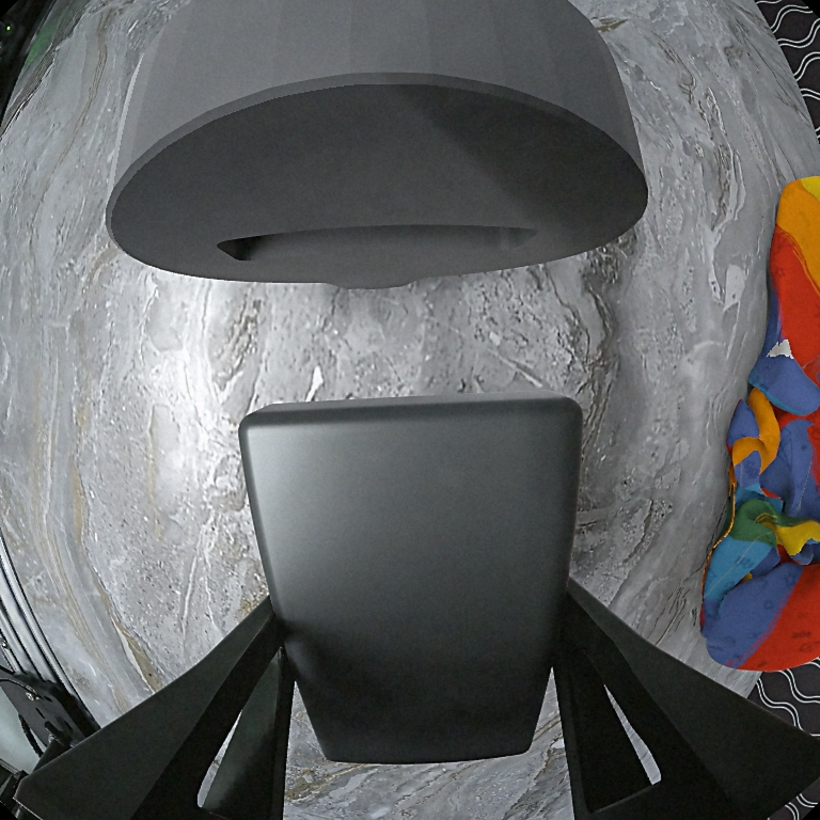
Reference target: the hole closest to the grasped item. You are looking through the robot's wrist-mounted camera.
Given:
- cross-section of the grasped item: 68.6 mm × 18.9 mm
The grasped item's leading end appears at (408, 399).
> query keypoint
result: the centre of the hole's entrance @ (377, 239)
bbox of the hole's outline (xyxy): [210, 229, 543, 262]
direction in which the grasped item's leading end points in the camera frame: [-0.05, -0.98, -0.17]
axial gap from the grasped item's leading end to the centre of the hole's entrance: 35.1 mm
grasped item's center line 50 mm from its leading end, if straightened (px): (418, 607)
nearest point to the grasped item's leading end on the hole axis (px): (385, 396)
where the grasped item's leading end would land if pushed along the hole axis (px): (400, 226)
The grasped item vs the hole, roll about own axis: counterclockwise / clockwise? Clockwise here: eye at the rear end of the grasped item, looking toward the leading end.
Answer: counterclockwise
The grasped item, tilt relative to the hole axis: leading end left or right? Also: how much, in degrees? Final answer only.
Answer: 0 degrees
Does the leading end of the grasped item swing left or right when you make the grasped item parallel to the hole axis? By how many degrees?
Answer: 0 degrees
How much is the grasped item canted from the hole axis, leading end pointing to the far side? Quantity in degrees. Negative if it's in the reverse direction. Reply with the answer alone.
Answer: -1
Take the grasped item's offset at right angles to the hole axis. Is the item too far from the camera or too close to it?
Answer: Too close to the camera, by 8.3 mm.
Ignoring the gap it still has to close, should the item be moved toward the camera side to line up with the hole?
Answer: No
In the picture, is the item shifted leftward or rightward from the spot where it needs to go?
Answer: It's shifted rightward.
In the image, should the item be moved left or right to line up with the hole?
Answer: Left
